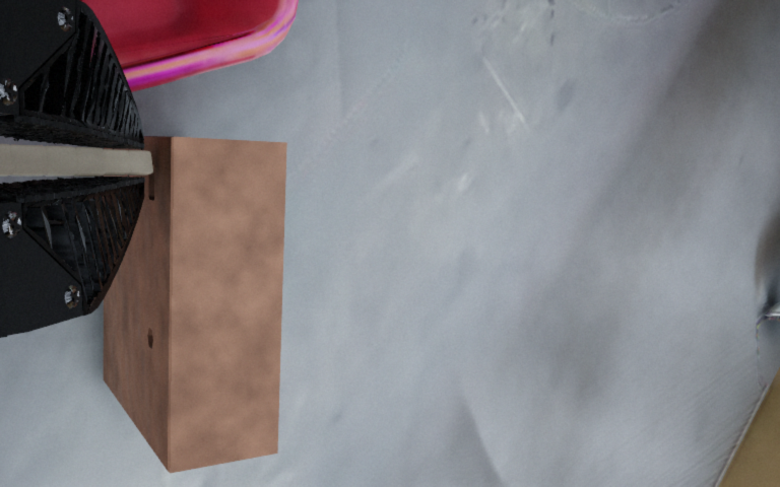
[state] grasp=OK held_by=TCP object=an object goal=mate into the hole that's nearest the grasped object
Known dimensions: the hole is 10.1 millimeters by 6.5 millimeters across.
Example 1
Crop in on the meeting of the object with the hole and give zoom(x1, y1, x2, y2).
zoom(60, 70, 230, 240)
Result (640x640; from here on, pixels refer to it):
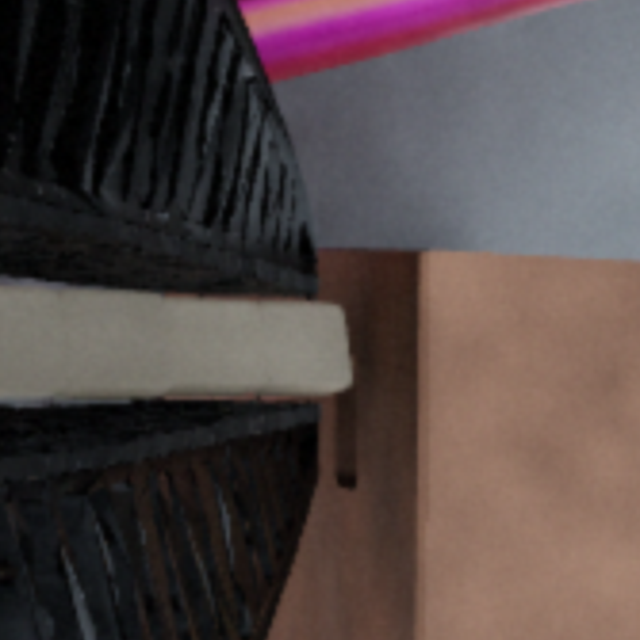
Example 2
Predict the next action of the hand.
Tilt the object's rear end 18° away from the camera, pivoting on its leading end. Roll it 14° clockwise, as seen from its rear end. Shift the object 5.3 mm down in the image and 2.8 mm away from the camera. Then push it straight in.
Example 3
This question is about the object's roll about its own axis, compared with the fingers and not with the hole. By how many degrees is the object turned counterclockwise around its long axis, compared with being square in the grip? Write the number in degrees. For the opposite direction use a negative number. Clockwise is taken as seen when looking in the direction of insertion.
12
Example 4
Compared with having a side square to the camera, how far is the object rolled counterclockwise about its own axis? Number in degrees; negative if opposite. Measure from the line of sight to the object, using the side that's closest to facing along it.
12
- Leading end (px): [338, 350]
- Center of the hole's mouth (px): [346, 421]
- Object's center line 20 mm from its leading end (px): [75, 344]
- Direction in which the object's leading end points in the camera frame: [0.65, -0.06, 0.76]
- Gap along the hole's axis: 1.3 mm
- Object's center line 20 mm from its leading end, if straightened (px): [45, 340]
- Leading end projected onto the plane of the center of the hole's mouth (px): [355, 350]
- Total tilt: 18°
